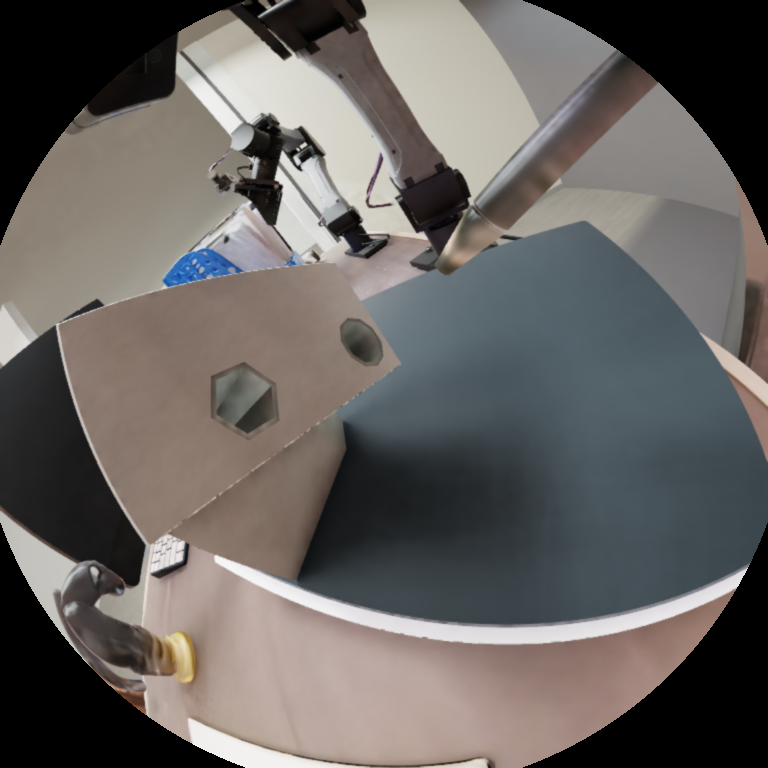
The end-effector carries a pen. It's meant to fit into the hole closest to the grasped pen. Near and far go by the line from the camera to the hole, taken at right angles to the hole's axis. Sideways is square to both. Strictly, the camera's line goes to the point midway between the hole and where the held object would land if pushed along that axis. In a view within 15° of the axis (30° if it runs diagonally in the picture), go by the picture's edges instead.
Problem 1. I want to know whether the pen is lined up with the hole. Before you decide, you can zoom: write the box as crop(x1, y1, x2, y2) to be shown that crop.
crop(310, 110, 650, 450)
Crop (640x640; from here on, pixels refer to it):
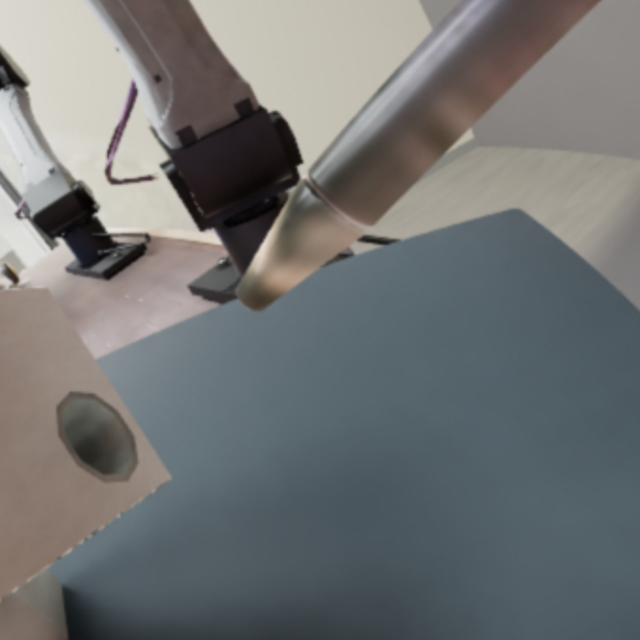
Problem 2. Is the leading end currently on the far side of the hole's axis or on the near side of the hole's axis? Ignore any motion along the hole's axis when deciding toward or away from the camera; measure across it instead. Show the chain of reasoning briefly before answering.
Leading end at (247, 301), hole at (99, 435)
Gap along the axis ≈ 30.0 mm
Pushed straight in, it lands at (95, 417)
Its miss has a component of 8.5 px to the far side
Scale that way ≈ 3.9 px/mm
Offset = 8.5 / 3.9 = 2.2 mm
So: Far side
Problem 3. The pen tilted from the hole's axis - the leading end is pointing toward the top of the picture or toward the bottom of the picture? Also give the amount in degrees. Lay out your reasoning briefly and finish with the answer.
Leading end at (247, 301)
30 mm back along its center line: (408, 124)
If it were straight, that would be at (443, 169)
The difference has a component of 53.6 px toward the top of the picture
At about 9.23 px/mm, that's 53.6 / 9.23 = 5.8 mm
Its back end leans asin(5.8 / 30) = 11° that way, so its leading end points toward the bottom of the picture
So: 11 degrees down
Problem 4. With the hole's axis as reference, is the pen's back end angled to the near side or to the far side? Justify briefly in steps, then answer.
If it were straight, the pen would be seen about 74° from end-on
It's seen about 64° from end-on
Its back end leans 74 - 64 = 10° to the near side, so its leading end points to the far side
So: Near side
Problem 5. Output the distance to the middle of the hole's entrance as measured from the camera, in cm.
8.1 cm
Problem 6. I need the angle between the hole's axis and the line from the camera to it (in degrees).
53
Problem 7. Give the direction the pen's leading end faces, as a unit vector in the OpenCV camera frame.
[-0.46, 0.44, 0.77]
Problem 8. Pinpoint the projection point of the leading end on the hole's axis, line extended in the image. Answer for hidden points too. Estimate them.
(256, 320)
